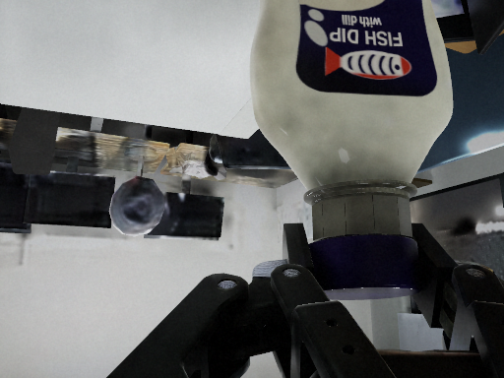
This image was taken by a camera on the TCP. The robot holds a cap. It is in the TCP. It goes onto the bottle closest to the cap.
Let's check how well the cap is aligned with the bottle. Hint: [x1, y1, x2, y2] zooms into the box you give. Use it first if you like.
[260, 160, 440, 340]
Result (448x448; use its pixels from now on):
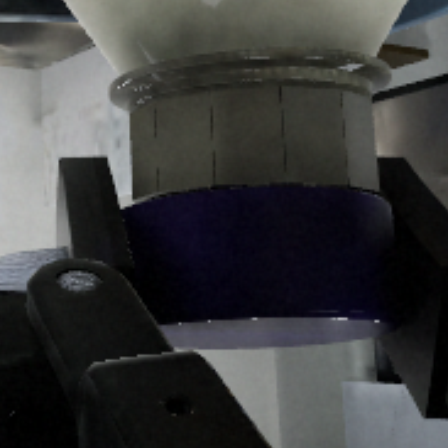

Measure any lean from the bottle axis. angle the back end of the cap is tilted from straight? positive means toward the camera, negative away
+6°

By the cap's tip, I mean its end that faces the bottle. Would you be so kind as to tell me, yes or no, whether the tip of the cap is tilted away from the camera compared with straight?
Yes

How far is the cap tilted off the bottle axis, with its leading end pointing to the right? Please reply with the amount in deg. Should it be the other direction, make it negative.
-1

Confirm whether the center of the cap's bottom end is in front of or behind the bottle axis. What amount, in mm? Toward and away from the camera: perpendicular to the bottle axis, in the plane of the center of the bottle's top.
Can't tell exactly from this view: somewhere between 10.0 mm in front and 3.0 mm behind. A closer look or another angle would help.
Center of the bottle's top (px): (253, 200)
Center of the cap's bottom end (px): (242, 216)
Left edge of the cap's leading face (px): (101, 222)
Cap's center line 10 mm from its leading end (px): (247, 285)
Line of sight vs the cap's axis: 78°
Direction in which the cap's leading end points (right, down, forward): [0.00, -0.94, 0.34]
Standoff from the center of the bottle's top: 2.3 mm
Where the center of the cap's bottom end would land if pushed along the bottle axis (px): (241, 200)
